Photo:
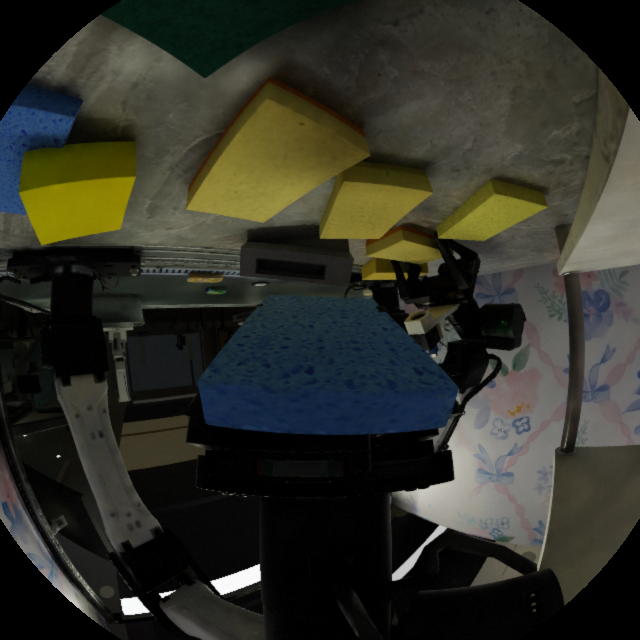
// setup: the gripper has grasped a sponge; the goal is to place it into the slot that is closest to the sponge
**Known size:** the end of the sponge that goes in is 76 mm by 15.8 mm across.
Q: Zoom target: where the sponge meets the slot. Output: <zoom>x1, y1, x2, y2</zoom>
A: <zoom>60, 150, 450, 540</zoom>
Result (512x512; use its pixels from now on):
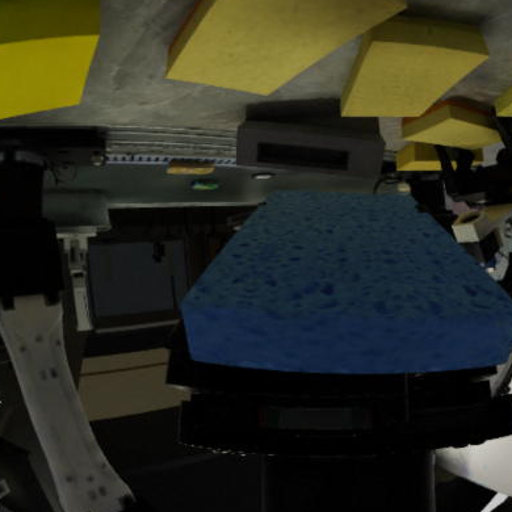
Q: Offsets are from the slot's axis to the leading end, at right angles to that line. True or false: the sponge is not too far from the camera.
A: True
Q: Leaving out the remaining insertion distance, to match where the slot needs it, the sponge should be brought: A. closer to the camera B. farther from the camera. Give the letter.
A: B
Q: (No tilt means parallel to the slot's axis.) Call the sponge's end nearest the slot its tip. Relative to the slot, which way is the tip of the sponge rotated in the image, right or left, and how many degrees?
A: Right, 2 degrees
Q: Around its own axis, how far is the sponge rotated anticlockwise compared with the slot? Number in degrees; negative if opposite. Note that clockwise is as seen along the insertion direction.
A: 5
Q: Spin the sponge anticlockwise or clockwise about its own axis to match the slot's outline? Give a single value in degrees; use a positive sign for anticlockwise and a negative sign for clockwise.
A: -5
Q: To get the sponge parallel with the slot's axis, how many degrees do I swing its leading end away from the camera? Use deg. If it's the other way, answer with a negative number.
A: -10
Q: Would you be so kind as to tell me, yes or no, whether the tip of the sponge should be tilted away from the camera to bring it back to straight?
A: No
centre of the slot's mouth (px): (302, 156)
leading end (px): (341, 205)
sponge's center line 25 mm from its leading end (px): (343, 218)
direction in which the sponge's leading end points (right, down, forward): [-0.02, -0.29, 0.96]
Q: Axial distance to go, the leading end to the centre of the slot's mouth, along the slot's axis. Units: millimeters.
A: Can't tell exactly from this far: probably 87 to 117 mm. A closer look would help.
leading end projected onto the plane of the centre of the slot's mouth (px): (335, 152)
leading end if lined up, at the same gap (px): (290, 211)
